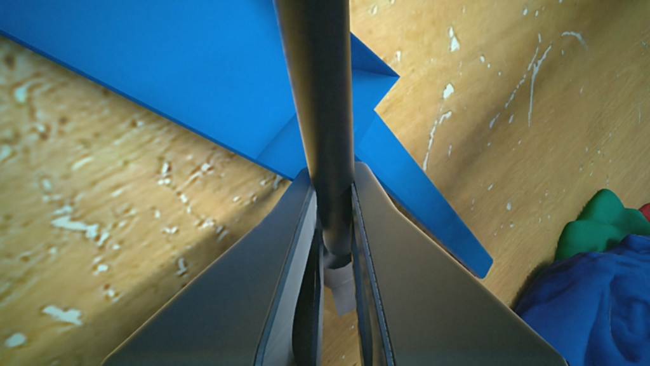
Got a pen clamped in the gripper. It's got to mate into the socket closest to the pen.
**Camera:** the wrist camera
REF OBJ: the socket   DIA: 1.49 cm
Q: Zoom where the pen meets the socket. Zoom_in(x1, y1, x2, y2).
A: zoom_in(230, 140, 400, 310)
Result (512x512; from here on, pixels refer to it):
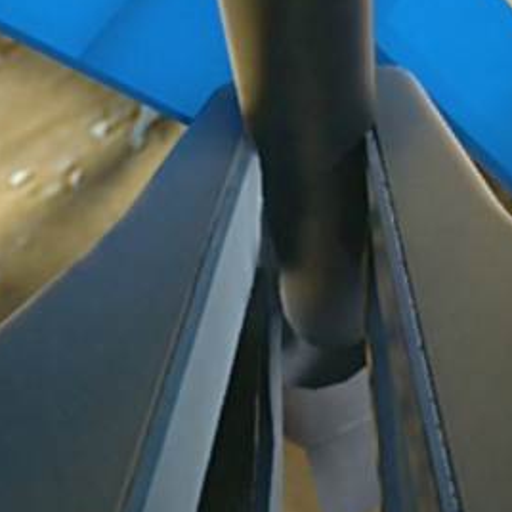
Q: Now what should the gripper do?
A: Tilt the pen's rear end 17° away from the camera, pivoting on its leading end. Shift the pen 3 mm left and 2 mm toward the camera. Then guide it straight in.
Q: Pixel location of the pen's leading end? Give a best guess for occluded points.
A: [333, 306]
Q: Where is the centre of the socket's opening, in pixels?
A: [316, 333]
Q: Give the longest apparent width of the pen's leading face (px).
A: 97 px
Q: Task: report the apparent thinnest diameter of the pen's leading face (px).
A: 90 px
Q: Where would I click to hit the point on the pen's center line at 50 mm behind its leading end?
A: [304, 64]
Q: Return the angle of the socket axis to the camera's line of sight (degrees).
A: 37°
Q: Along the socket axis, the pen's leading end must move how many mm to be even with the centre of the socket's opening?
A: 2 mm
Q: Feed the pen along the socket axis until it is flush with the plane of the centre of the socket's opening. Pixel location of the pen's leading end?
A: [335, 316]
